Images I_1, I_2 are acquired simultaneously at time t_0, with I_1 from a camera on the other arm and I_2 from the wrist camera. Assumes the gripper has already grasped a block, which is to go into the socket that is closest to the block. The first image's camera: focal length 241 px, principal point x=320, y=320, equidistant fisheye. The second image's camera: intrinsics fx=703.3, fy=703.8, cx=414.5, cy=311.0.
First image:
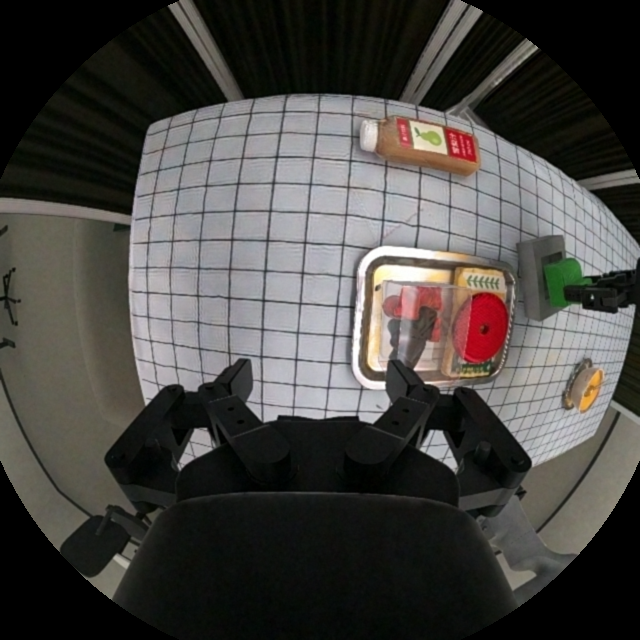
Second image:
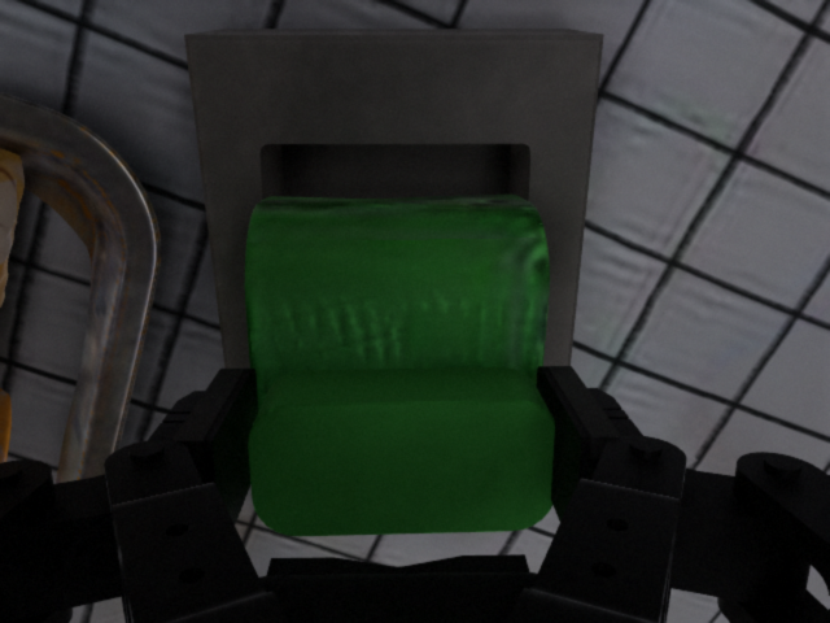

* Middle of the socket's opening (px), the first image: x=554, y=274
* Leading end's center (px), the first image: x=557, y=281
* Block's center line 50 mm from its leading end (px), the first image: x=580, y=280
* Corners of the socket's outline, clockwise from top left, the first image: x=540, y=257, x=561, y=250, x=565, y=290, x=544, y=300
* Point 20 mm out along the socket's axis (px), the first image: x=563, y=276
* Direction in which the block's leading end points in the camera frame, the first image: [0.04, -0.08, 1.00]
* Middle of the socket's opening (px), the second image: x=396, y=271
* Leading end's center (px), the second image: x=393, y=316
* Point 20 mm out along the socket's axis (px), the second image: x=395, y=300
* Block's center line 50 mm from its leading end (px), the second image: x=394, y=387
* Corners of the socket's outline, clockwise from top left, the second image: x=257, y=144, x=532, y=143, x=516, y=379, x=278, y=381
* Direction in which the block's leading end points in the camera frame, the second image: [-0.03, -0.27, 0.96]
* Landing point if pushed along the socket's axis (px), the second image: x=393, y=307
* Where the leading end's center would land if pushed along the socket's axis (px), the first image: x=554, y=281

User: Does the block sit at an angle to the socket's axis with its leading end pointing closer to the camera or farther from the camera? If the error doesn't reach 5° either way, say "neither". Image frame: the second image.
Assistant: Farther

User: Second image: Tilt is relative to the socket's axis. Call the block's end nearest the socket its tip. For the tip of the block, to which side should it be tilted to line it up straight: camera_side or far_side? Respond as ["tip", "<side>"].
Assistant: ["tip", "camera_side"]

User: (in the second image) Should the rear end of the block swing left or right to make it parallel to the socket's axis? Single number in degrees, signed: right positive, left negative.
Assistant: -1

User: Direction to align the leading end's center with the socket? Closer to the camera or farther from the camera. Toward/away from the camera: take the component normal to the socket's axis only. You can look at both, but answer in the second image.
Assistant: Closer

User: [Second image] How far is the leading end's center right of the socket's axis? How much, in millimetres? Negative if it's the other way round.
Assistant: -0.5

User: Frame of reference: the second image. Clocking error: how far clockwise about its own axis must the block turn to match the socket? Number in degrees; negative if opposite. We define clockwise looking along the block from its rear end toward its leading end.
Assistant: 0

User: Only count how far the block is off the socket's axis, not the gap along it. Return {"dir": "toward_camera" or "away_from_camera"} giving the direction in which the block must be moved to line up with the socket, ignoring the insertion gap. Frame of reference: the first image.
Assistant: {"dir": "toward_camera"}

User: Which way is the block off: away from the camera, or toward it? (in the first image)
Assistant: away

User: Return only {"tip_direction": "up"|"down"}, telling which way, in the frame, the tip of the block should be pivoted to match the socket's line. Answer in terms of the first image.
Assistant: {"tip_direction": "up"}

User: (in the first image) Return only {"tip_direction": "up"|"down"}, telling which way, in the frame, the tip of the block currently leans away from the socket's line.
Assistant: {"tip_direction": "down"}
